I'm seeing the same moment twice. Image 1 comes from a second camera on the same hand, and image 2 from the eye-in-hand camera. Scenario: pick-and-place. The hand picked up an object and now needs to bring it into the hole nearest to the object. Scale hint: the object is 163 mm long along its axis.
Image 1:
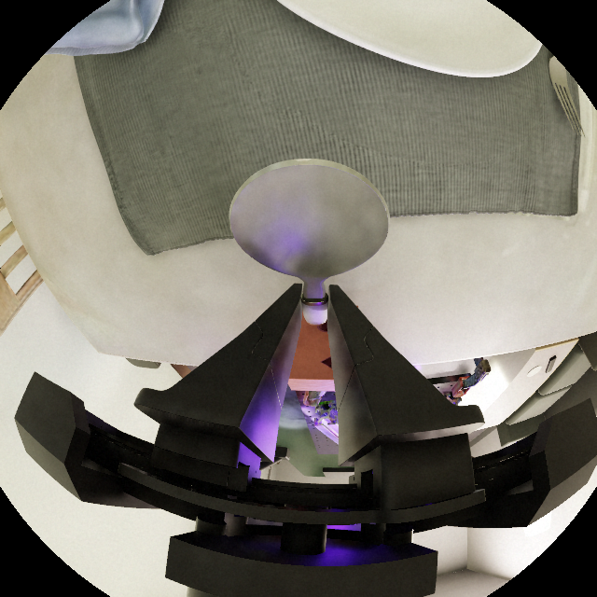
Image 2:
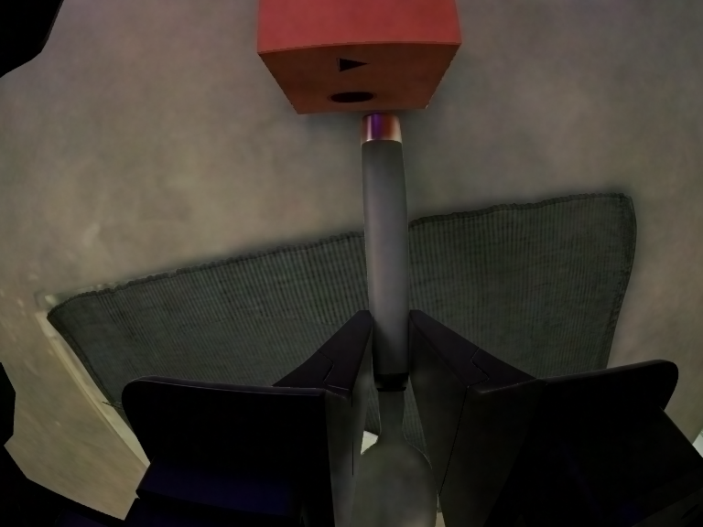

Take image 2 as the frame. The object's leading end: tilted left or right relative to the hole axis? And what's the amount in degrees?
0°
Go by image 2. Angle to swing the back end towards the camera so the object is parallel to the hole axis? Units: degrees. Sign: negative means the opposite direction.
-19
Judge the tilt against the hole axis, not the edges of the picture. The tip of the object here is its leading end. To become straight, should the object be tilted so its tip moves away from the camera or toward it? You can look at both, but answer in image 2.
It should be tilted so its tip moves toward the camera.
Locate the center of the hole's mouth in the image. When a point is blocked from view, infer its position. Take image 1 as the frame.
(329, 324)
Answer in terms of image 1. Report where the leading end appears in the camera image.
(316, 319)
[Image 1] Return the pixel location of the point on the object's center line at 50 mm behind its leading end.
(315, 306)
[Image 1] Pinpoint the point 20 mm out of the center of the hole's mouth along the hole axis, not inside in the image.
(330, 312)
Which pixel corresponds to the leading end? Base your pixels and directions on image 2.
(379, 118)
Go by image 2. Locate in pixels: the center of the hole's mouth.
(352, 97)
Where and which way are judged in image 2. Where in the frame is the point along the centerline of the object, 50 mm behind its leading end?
(386, 247)
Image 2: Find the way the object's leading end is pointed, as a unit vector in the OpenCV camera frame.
[-0.02, -0.98, 0.21]
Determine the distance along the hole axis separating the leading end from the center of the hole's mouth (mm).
9.4 mm
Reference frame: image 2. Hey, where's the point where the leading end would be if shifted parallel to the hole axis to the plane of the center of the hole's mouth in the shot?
(378, 95)
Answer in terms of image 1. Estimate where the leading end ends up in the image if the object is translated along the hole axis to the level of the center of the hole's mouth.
(316, 325)
